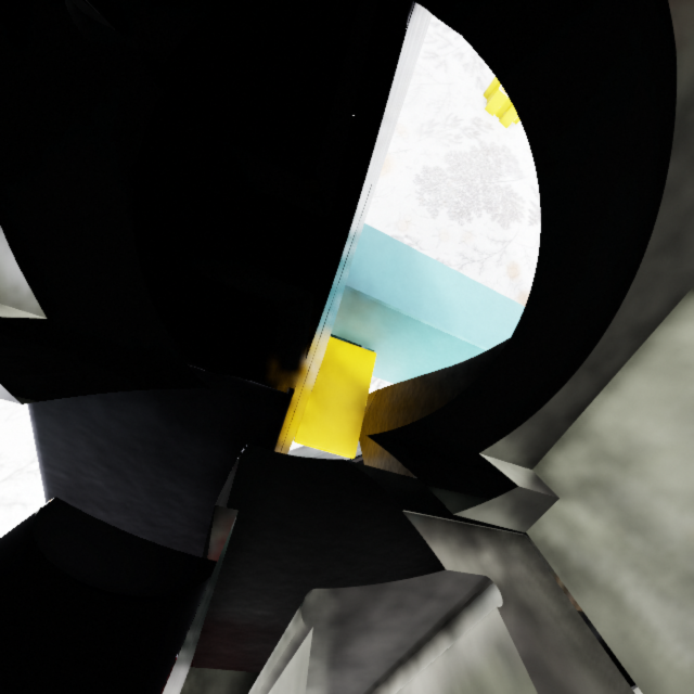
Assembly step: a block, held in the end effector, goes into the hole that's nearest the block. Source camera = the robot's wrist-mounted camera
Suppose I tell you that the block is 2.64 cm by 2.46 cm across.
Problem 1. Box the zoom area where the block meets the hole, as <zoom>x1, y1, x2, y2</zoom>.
<zoom>300, 280, 480, 460</zoom>
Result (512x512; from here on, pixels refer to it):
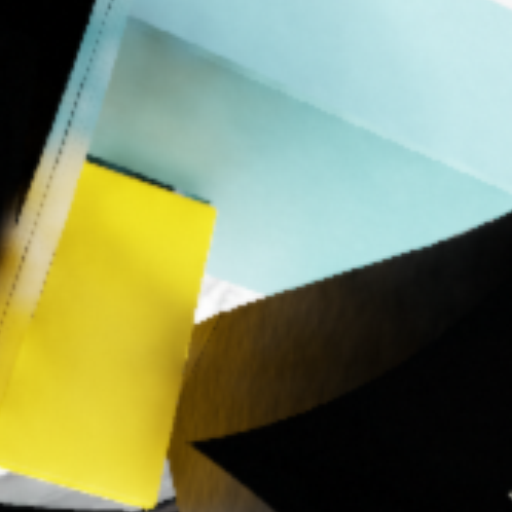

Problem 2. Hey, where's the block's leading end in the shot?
[134, 206]

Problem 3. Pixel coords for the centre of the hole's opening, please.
[124, 201]

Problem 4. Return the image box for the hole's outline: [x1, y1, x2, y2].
[48, 149, 212, 242]

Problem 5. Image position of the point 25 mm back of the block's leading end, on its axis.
[99, 329]

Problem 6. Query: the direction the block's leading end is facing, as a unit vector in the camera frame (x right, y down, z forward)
[0.25, -0.87, 0.43]

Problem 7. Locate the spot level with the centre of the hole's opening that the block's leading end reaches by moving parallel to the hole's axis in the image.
[137, 195]

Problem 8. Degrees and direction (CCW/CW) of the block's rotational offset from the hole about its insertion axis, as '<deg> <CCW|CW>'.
4.5 CCW

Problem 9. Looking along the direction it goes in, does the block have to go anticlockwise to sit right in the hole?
No

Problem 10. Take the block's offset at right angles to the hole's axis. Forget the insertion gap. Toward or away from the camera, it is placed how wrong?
Too much toward the camera

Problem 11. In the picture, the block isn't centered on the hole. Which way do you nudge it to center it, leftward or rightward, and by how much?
Leftward, 2.1 mm

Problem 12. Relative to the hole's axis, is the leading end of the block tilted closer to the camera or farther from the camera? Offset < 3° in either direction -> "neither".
neither

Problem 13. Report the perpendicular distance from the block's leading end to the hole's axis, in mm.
4.7
